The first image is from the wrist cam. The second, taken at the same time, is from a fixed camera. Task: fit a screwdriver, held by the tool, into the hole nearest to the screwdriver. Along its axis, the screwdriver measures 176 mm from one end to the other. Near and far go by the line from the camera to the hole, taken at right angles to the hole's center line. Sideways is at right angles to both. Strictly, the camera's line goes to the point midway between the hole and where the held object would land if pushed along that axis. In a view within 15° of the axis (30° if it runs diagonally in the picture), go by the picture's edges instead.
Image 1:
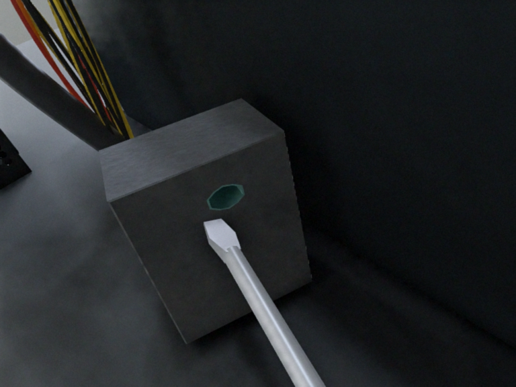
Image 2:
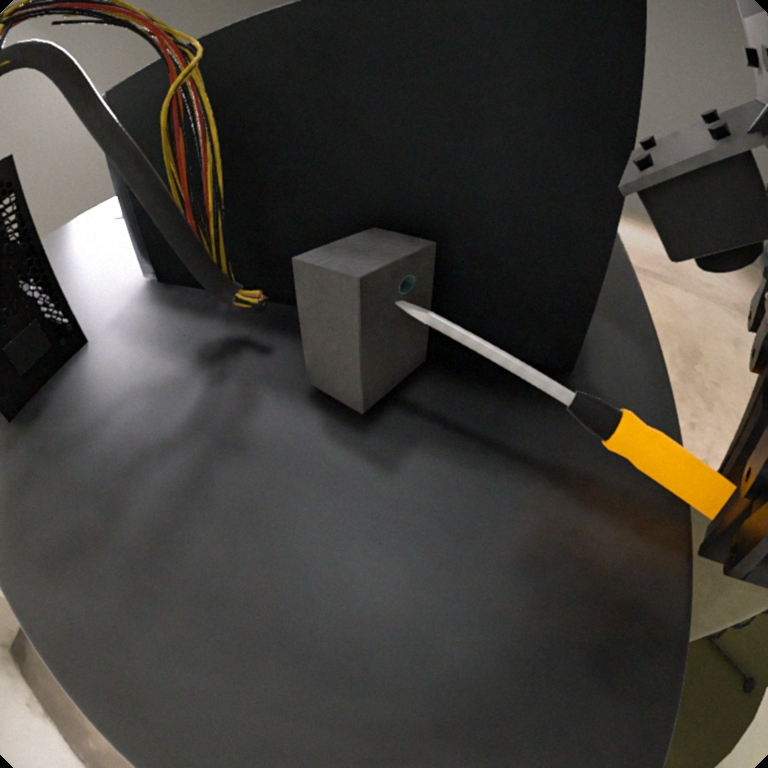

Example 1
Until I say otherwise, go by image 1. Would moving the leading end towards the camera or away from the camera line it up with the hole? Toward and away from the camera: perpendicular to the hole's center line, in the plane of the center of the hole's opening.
towards
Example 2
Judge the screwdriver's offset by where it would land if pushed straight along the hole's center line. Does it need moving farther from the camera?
No.
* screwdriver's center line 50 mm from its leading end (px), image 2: [515, 366]
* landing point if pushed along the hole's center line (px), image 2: [397, 301]
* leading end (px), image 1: [212, 221]
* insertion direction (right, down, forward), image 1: [-0.39, -0.47, 0.79]
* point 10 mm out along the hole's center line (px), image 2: [429, 291]
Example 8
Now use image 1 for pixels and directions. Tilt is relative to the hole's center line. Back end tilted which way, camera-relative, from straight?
Away from the camera.
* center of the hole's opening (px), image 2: [407, 284]
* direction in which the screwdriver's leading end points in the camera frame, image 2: [-0.80, -0.50, 0.32]
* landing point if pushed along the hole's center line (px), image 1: [211, 220]
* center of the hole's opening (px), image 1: [226, 197]
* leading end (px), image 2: [398, 302]
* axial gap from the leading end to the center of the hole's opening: 1 mm
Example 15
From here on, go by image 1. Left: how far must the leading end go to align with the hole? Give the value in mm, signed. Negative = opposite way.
-7
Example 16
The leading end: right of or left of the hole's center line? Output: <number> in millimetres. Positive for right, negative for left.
-7
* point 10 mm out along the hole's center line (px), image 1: [238, 215]
